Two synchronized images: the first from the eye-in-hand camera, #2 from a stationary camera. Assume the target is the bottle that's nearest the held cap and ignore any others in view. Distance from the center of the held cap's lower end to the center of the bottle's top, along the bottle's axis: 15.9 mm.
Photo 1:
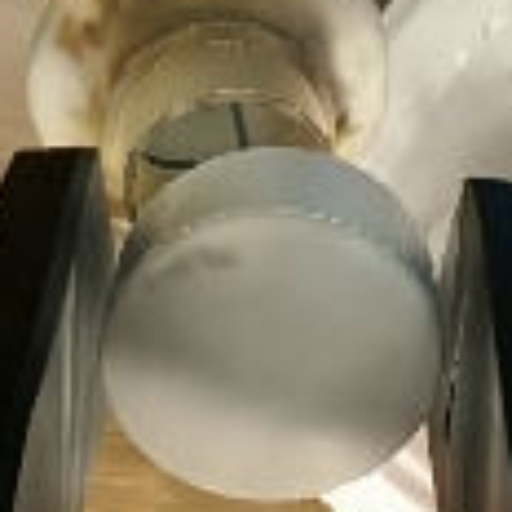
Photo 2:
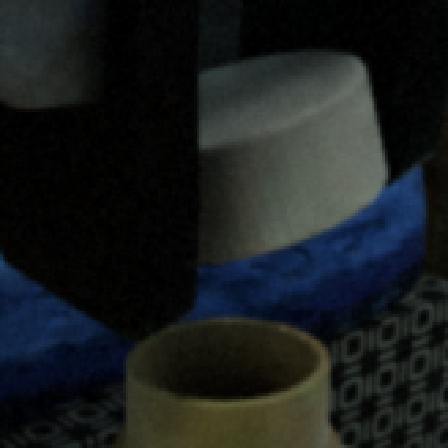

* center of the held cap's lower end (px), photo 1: (274, 297)
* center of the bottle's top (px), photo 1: (230, 189)
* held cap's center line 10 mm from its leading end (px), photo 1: (272, 363)
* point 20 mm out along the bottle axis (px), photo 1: (257, 322)
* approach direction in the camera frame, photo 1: [-0.13, -0.64, 0.75]
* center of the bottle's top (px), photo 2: (226, 357)
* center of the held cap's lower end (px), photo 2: (246, 208)
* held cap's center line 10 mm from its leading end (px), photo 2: (224, 111)
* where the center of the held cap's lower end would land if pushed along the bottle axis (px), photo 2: (244, 353)
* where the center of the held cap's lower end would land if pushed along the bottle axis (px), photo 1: (251, 194)

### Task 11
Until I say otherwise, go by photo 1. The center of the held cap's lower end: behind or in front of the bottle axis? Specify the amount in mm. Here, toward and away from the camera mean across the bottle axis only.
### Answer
behind, 1 mm

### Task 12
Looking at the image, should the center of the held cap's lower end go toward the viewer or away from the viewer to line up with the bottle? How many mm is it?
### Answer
toward, 1 mm

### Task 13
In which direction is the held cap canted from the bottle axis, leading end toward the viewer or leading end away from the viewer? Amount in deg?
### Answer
away, 10°

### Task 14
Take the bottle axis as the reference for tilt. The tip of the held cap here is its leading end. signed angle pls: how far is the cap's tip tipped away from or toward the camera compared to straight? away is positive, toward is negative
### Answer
+10°

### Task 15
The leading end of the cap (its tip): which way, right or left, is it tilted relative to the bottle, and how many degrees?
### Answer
Right, 8°

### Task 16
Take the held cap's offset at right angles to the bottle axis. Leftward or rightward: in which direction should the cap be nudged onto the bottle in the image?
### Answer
Leftward

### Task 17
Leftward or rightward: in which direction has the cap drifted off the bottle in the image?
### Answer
Rightward

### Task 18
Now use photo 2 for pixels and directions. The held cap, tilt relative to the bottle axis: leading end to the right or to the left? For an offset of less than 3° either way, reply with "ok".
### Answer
right
